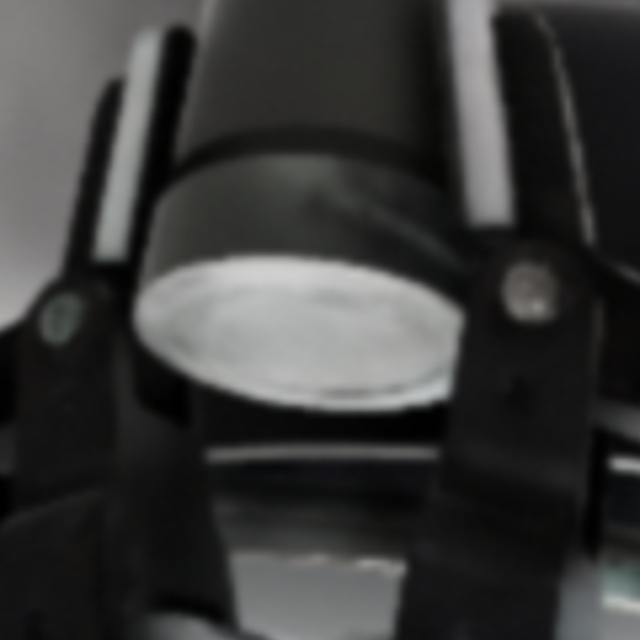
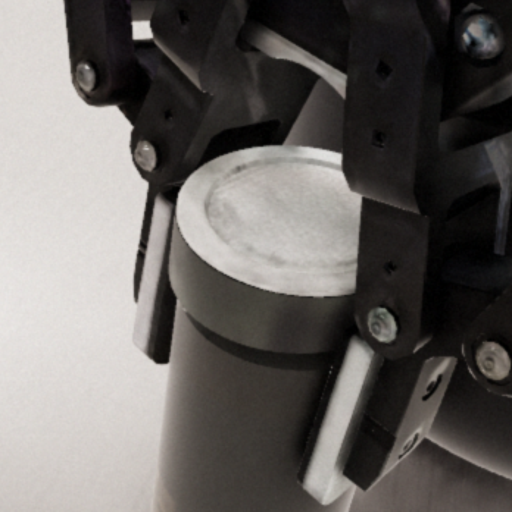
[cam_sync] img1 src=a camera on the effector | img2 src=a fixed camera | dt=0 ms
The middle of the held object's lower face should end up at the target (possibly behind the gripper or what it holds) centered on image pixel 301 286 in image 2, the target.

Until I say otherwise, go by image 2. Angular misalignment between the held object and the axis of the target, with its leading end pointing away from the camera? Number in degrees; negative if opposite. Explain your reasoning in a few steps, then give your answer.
If it were straight, the held object would be seen about 49° from end-on
It's seen about 49° from end-on
Its back end leans 49 - 49 = 0°
Answer: 0
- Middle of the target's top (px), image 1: [319, 213]
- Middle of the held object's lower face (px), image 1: [315, 243]
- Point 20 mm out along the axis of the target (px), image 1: [305, 372]
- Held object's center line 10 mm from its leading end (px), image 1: [308, 323]
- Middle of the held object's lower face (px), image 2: [297, 267]
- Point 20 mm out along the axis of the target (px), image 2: [322, 198]
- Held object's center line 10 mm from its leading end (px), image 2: [306, 223]
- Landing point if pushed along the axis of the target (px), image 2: [292, 288]
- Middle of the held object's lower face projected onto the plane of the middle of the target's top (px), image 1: [319, 205]
